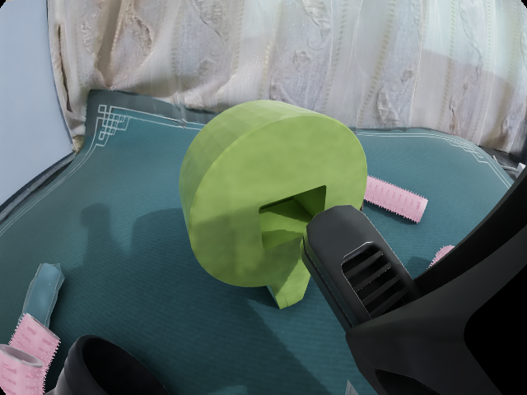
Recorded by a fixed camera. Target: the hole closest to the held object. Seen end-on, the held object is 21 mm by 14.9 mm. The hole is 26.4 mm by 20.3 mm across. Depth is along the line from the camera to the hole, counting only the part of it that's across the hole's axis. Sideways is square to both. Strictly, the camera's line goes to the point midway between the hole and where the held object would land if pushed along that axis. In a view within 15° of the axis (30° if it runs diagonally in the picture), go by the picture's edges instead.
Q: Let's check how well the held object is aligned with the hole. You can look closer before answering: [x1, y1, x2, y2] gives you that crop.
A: [200, 40, 470, 310]
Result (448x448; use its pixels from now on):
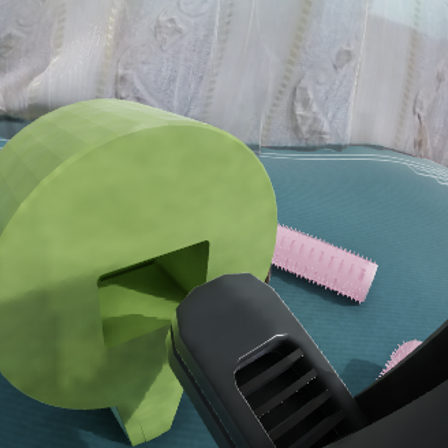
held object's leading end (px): (200, 300)
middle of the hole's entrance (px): (157, 295)
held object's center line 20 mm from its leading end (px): (258, 384)
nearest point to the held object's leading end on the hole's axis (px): (180, 321)
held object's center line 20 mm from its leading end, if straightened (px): (268, 367)
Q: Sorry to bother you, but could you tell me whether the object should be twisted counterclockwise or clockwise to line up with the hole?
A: Clockwise
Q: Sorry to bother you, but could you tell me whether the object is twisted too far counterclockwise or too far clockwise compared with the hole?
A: Counterclockwise
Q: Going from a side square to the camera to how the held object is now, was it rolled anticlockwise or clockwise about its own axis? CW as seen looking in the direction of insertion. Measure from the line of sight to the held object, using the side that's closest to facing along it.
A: clockwise
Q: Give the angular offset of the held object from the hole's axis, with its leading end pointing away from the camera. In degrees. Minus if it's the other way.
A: -16
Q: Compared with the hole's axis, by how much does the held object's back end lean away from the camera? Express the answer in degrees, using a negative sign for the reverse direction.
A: 16
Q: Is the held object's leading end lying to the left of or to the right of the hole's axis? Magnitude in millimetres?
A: 5.7 mm right
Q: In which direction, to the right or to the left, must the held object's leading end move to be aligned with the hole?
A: left
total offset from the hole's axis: 5.7 mm
